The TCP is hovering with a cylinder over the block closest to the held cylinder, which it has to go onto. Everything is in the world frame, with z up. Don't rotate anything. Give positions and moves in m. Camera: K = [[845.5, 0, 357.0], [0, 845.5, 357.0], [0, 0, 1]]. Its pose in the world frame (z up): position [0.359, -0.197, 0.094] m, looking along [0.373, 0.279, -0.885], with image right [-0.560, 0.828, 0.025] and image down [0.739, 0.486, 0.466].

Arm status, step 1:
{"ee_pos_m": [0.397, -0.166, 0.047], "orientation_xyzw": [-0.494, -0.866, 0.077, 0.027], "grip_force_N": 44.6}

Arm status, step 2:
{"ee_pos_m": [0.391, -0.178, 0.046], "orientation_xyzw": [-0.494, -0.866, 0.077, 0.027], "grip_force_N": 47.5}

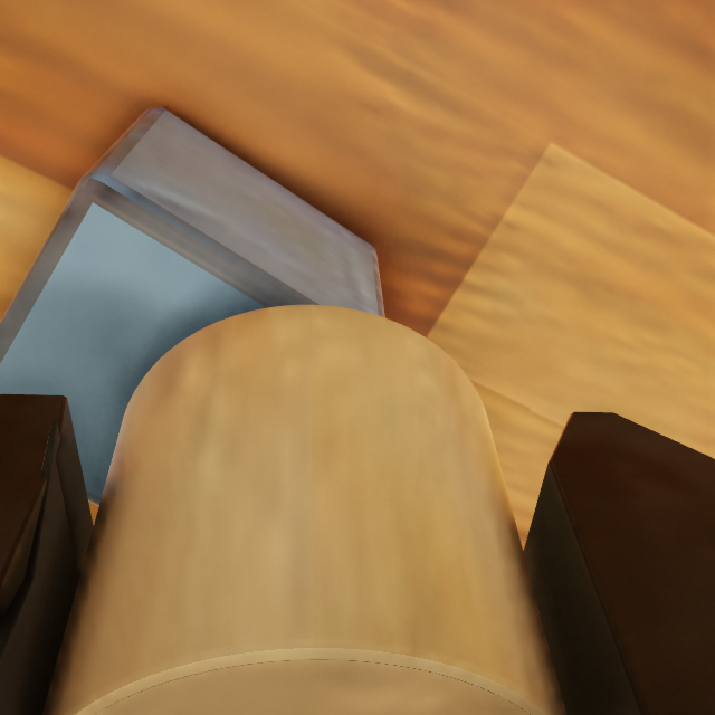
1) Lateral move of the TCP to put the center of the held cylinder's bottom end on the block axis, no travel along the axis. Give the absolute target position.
[0.398, -0.189, 0.046]
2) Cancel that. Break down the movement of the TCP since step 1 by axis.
[-0.006, -0.012, -0.001]
